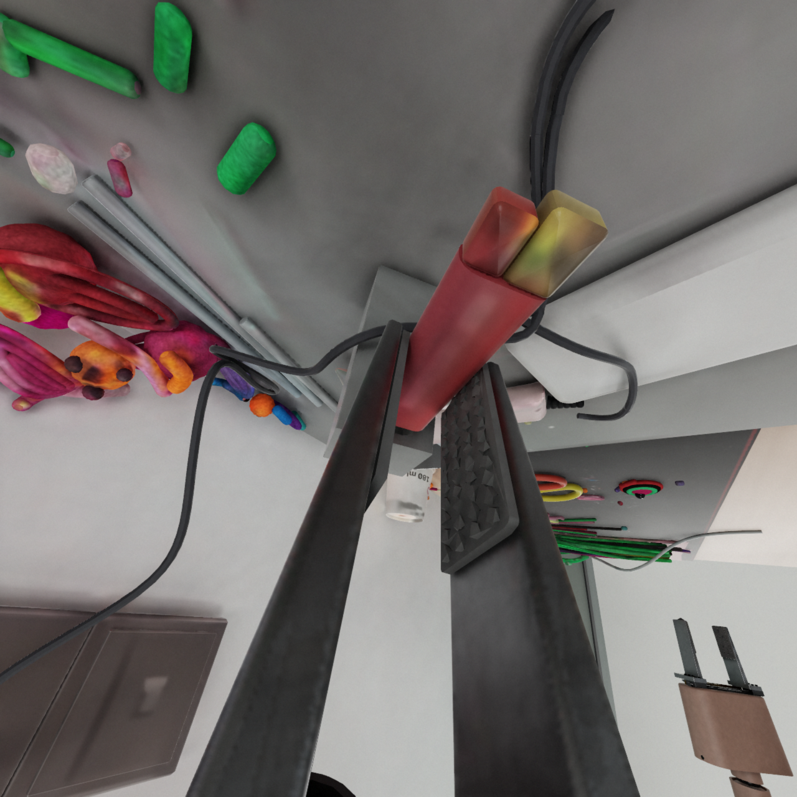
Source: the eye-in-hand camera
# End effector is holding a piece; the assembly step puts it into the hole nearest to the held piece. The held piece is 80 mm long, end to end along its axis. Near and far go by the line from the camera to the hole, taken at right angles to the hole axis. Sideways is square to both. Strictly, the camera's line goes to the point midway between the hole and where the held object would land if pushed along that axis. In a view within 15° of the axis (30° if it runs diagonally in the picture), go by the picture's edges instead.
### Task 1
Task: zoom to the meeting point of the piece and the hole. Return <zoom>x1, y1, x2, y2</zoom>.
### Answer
<zoom>270, 220, 550, 500</zoom>
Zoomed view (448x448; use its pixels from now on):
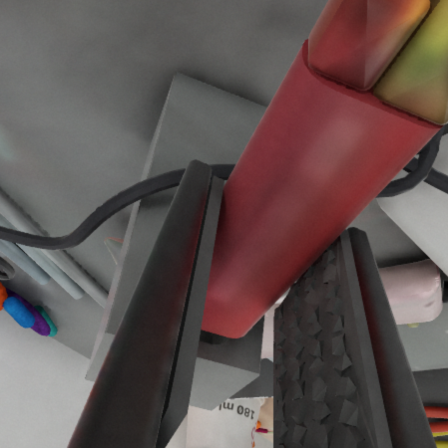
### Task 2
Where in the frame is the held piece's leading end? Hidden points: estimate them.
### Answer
(206, 312)
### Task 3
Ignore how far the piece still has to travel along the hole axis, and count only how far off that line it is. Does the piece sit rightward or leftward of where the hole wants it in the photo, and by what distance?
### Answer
Rightward, 3.4 mm
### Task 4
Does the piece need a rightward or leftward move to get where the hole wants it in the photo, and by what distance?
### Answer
Leftward, 3.4 mm
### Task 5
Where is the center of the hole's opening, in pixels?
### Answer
(188, 311)
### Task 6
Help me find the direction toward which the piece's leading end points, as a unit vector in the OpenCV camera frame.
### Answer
[-0.33, 0.49, 0.80]
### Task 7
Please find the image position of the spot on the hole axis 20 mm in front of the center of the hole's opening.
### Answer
(217, 271)
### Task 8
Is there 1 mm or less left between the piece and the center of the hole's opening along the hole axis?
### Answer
No
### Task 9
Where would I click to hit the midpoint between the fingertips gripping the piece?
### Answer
(250, 251)
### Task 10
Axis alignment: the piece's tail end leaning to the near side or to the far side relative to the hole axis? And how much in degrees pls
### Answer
3 degrees to the far side
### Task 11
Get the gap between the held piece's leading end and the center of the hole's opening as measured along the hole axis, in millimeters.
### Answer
4.5
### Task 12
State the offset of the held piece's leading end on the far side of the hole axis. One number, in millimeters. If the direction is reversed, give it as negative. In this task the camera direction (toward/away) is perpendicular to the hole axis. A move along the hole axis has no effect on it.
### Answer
0.0
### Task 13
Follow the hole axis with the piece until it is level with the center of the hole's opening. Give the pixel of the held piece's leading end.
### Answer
(200, 320)
